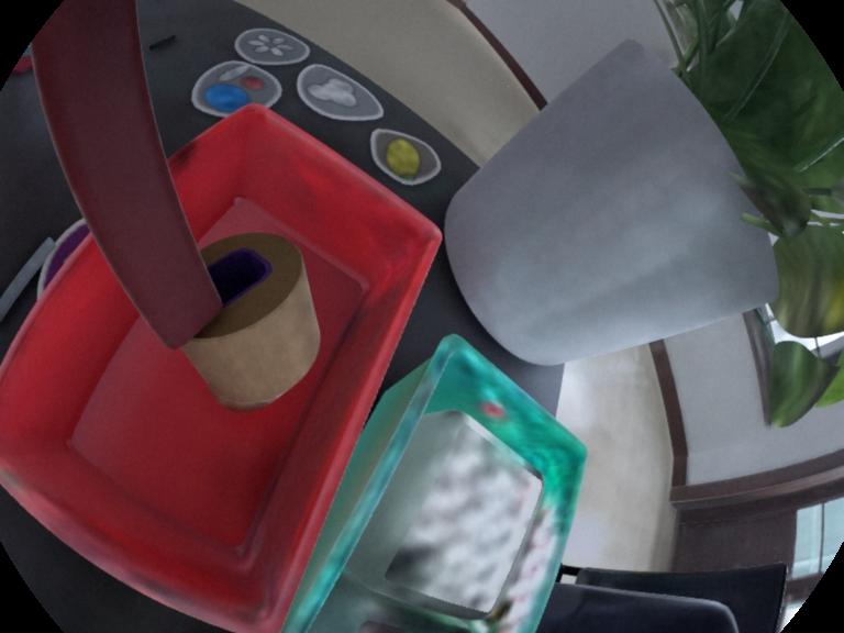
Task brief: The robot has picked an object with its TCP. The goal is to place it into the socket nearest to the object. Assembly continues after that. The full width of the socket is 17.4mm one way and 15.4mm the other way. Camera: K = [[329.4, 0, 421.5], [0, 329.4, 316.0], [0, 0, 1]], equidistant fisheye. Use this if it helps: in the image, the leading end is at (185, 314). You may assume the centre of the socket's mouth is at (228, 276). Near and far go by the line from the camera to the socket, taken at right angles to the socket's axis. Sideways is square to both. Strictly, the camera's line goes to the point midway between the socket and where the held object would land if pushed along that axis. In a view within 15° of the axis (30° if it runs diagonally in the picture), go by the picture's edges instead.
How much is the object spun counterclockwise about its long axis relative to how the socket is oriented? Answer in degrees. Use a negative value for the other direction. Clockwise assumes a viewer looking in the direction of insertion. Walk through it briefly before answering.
Across its leading end, its midline runs from (159, 339) to (212, 291)
Matched to the socket, that would run from (157, 336) to (214, 293)
So it's rolled about 8° counterclockwise
So: 8
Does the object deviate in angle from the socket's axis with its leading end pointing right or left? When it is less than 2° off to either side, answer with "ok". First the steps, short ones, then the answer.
Leading end at (185, 314)
30 mm back along its center line: (125, 195)
If it were straight, that would be at (127, 193)
The difference has a component of 2.5 px left
At about 5.59 px/mm, that's 2.5 / 5.59 = 0.4 mm
Its back end leans asin(0.4 / 30) = 1° that way, so its leading end points right
So: ok
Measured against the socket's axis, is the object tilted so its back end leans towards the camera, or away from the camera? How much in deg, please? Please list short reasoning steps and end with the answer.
If it were straight, the object would be seen about 53° from end-on
It's seen about 52° from end-on
Its back end leans 53 - 52 = 1° towards the camera, so its leading end points away from the camera
So: Towards, 1°
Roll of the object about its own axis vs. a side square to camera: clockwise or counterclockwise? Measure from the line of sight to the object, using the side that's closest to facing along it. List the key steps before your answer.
Across its leading end, its midline runs from (159, 339) to (212, 291)
Square to the camera, that would run from (157, 336) to (214, 294)
So it's rolled about 10° counterclockwise
So: Counterclockwise
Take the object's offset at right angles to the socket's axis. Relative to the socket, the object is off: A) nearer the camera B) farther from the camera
A
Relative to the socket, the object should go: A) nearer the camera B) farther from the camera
B
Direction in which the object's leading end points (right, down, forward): [-0.08, 0.65, 0.75]
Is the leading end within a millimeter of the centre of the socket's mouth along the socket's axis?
Yes
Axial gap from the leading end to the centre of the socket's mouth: 0.7 mm
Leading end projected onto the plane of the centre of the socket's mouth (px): (186, 316)
